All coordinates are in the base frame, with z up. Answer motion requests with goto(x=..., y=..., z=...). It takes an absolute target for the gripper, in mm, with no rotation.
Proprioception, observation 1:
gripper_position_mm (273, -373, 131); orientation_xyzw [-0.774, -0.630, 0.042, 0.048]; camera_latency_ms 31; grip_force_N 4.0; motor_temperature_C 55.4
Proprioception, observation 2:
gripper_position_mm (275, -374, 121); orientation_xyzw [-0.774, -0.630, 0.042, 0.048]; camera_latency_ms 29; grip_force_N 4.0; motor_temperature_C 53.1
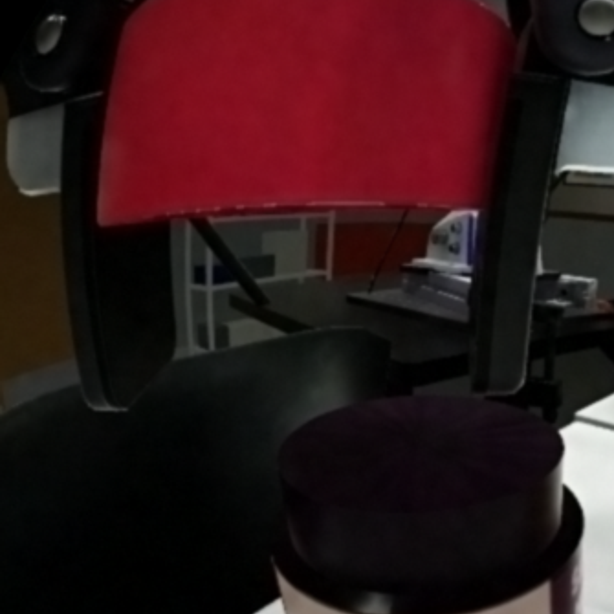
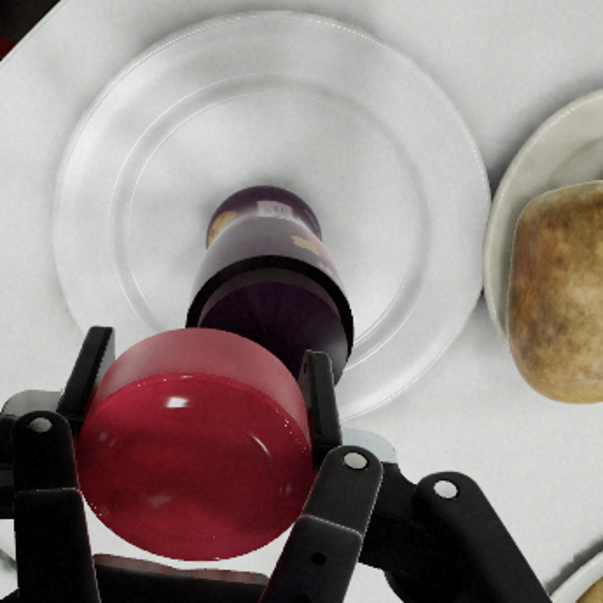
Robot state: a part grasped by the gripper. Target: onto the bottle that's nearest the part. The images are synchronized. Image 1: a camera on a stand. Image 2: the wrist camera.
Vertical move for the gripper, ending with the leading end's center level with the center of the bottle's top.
goto(x=275, y=-374, z=89)
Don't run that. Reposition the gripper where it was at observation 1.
goto(x=273, y=-373, z=131)
